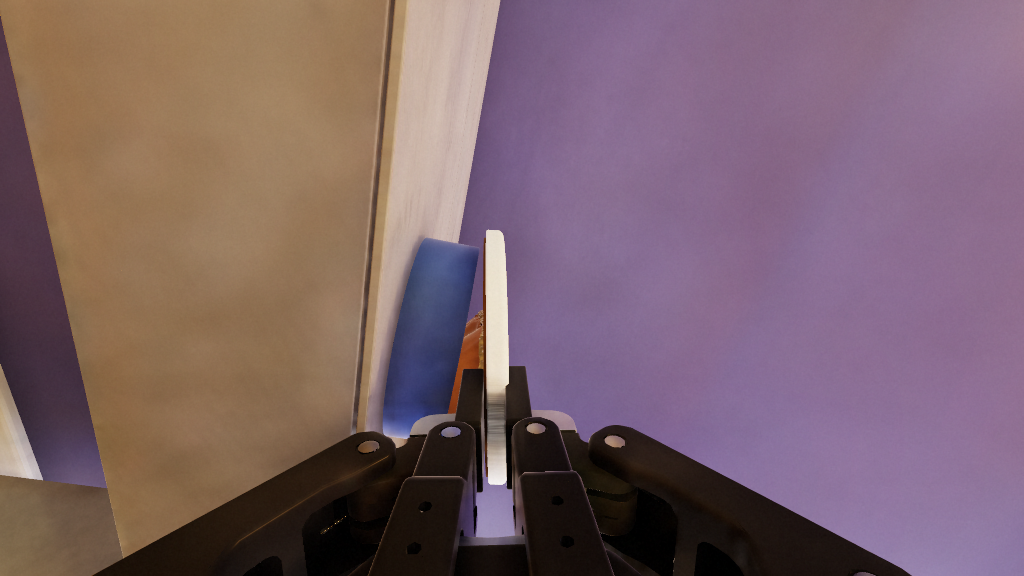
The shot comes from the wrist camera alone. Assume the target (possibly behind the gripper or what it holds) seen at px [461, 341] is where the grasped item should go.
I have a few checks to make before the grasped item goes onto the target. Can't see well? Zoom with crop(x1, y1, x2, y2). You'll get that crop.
crop(170, 36, 710, 576)
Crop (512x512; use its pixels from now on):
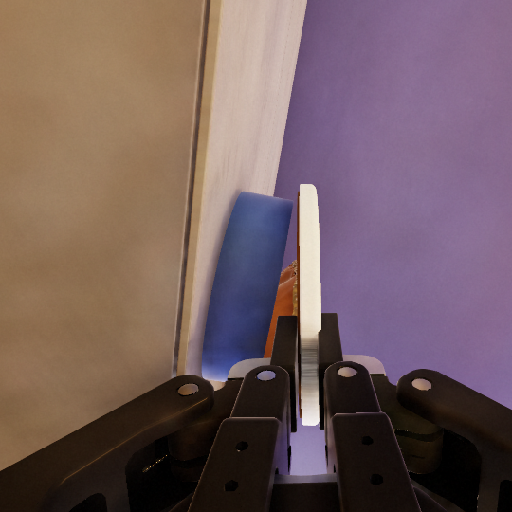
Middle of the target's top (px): (276, 289)
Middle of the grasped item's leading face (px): (299, 299)
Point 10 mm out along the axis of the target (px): (295, 293)
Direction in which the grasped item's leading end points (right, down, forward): [-1.00, 0.01, -0.05]
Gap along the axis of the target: 10.4 mm
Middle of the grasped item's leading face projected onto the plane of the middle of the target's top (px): (276, 295)
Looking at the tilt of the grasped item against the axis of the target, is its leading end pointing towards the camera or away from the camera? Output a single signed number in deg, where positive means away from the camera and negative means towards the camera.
5
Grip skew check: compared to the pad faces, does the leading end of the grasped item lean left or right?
Left
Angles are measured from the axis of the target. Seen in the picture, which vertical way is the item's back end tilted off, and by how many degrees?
Up, 11°
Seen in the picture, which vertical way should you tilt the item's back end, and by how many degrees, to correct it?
Down, 11°
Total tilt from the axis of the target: 12 degrees
